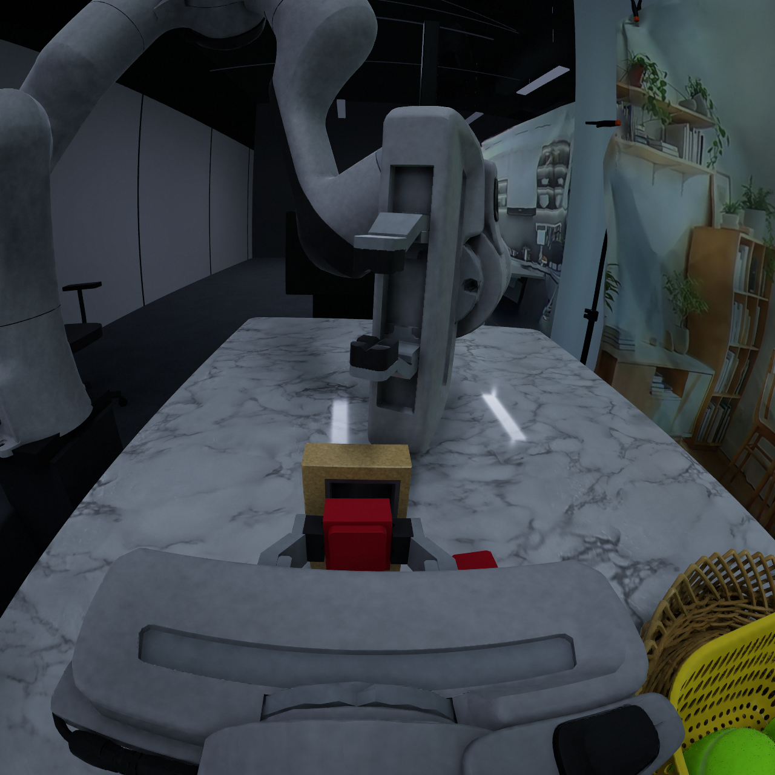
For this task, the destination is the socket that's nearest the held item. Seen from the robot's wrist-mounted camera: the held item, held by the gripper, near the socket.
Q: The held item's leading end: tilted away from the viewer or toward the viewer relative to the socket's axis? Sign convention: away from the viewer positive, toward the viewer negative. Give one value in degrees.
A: 6

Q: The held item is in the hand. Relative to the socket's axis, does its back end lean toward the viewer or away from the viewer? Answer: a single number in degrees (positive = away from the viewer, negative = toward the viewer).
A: -6
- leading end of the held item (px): (357, 523)
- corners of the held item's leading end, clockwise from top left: (325, 497), (389, 498), (387, 546), (328, 546)
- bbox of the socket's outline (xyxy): [329, 482, 395, 530]
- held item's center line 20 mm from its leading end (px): (357, 548)
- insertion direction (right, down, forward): [-0.06, -0.41, 0.91]
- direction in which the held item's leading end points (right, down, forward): [-0.07, -0.31, 0.95]
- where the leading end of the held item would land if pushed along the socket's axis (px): (357, 507)
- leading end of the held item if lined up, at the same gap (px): (362, 523)
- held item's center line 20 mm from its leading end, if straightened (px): (357, 551)
